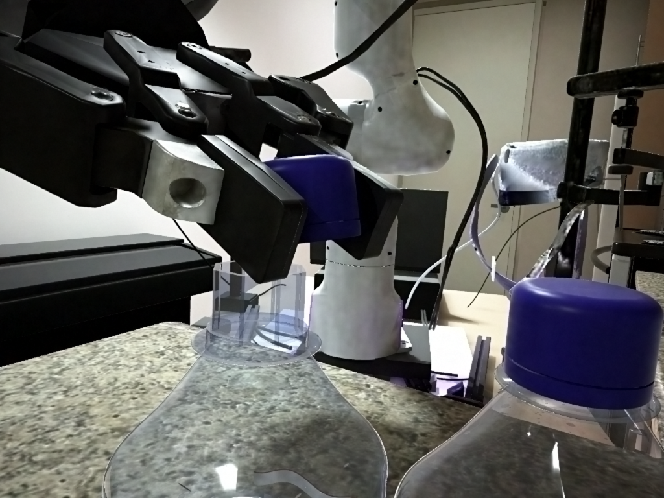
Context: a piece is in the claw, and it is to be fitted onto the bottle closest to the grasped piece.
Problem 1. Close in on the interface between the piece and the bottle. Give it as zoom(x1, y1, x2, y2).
zoom(140, 100, 470, 430)
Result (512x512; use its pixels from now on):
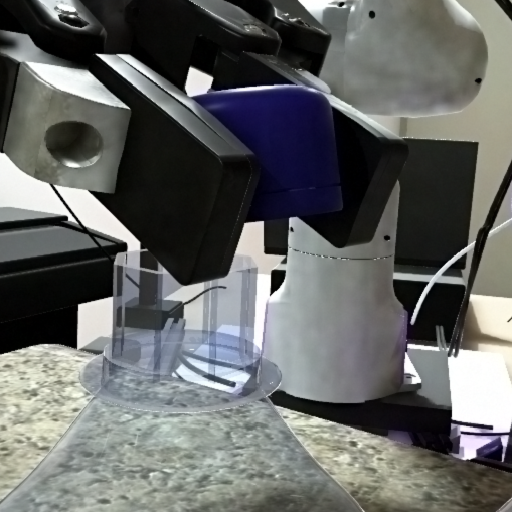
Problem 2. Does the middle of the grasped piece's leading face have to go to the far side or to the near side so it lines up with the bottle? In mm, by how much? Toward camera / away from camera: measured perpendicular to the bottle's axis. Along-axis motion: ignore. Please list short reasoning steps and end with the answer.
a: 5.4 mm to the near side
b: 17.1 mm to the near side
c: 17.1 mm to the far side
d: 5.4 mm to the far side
Lower end at [257, 219], bottle at [186, 259]
Gap along the axis ≈ 6.3 mm
Pushed straight on, it lands at [255, 256]
Its miss has a component of 5.8 px to the far side
Scale that way ≈ 1.07 px/mm
Offset = 5.8 / 1.07 = 5.4 mm
Answer: a
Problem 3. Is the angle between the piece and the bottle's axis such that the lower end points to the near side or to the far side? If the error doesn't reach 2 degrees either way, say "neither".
near side
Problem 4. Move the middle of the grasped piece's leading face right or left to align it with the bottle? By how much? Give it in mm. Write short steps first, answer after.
Lower end at [257, 219], bottle at [186, 259]
Gap along the axis ≈ 6.3 mm
Pushed straight on, it lands at [255, 256]
Its miss has a component of 68.7 px right
Scale that way ≈ 6.07 px/mm
Offset = 68.7 / 6.07 = 11.3 mm
Answer: 11.3 mm left
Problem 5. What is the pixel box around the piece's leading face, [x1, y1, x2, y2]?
[170, 209, 343, 230]
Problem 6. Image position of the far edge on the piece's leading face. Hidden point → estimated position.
[255, 218]
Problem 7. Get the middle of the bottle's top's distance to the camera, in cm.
12.8 cm
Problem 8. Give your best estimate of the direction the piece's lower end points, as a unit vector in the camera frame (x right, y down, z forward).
[0.12, 0.99, 0.04]
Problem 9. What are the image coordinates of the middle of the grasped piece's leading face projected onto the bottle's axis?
[187, 220]
